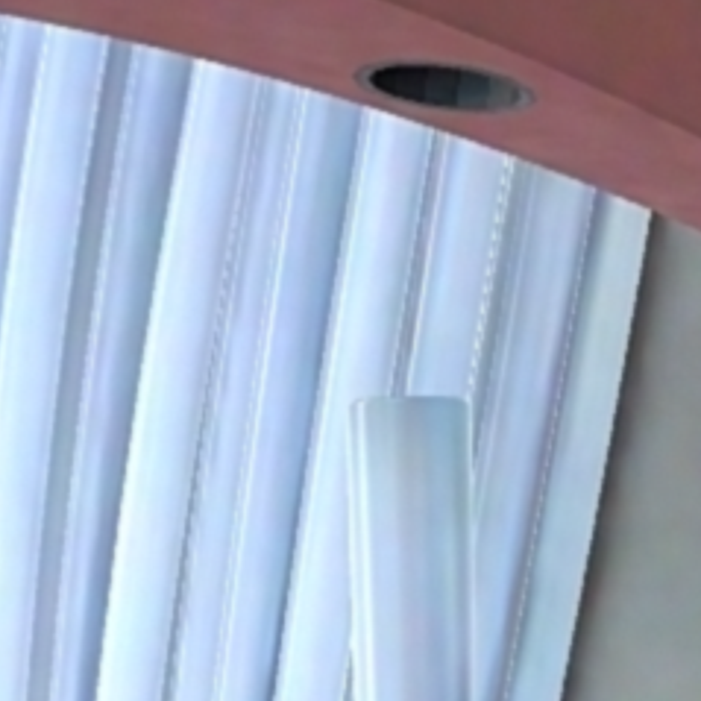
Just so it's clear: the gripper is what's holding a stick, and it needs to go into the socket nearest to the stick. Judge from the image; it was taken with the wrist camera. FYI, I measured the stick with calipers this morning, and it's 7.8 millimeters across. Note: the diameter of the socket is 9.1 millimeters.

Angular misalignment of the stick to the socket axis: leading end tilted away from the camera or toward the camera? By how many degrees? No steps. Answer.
Toward, 1°
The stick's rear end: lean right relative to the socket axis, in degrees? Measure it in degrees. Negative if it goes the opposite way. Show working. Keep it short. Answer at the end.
Leading end at (408, 398)
10 mm back along its center line: (412, 553)
If it were straight, that would be at (388, 552)
The difference has a component of 23.3 px right
At about 15.85 px/mm, that's 23.3 / 15.85 = 1.5 mm
Its rear end leans asin(1.5 / 10) = 9° that way, so its leading end points left
So: 9
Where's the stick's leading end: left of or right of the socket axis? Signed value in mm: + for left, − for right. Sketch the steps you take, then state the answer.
Leading end at (408, 398), socket at (444, 87)
Gap along the axis ≈ 19.6 mm
Pushed straight in, it lands at (448, 106)
Its miss has a component of 6.0 px right
Scale that way ≈ 16.64 px/mm
Offset = 6.0 / 16.64 = 0.4 mm
So: -0.4
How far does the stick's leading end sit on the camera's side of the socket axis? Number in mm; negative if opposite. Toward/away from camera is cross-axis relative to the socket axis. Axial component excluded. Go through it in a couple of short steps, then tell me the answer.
Leading end at (408, 398), socket at (444, 87)
Gap along the axis ≈ 19.6 mm
Pushed straight in, it lands at (448, 106)
Its miss has a component of 18.6 px away from the camera
Scale that way ≈ 4.25 px/mm
Offset = 18.6 / 4.25 = 4.4 mm
So: -4.4
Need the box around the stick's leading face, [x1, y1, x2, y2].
[347, 395, 470, 401]
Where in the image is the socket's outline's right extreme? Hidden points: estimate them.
(521, 98)
